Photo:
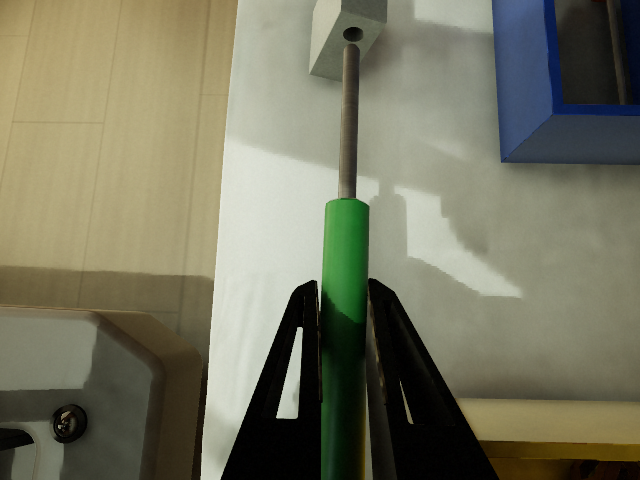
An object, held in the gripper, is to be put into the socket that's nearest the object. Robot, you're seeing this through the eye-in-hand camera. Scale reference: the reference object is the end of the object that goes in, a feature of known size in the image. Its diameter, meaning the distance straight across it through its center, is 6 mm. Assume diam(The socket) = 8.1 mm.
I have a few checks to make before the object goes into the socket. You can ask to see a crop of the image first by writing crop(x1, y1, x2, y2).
crop(260, 0, 420, 160)
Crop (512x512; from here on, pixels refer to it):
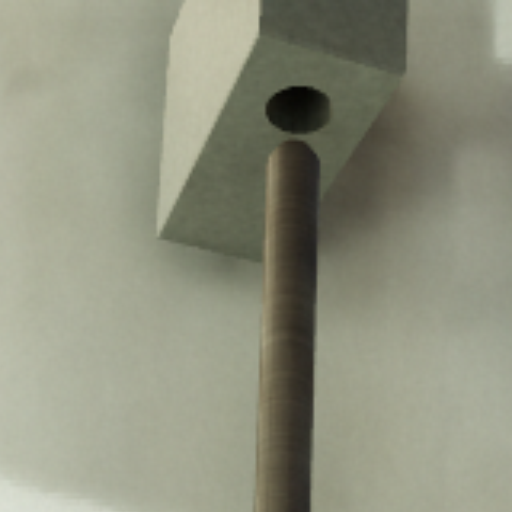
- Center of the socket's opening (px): (299, 110)
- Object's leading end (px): (293, 149)
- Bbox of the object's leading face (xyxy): [270, 132, 317, 166]
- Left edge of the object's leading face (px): (270, 149)
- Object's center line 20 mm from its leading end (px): (288, 305)
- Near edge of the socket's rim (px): (300, 86)
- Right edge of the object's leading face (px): (317, 149)
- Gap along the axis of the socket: 9.3 mm
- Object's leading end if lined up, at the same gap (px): (296, 180)
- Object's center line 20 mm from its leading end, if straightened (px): (286, 310)
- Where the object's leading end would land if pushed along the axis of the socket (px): (297, 77)
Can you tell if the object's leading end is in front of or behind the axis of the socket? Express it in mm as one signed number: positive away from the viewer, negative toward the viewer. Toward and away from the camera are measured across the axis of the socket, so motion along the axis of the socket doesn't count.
-5.5
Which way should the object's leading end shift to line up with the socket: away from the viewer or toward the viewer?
Away
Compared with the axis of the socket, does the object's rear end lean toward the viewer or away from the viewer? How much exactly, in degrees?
3° toward
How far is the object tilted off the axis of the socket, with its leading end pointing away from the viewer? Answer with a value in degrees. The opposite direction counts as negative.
3
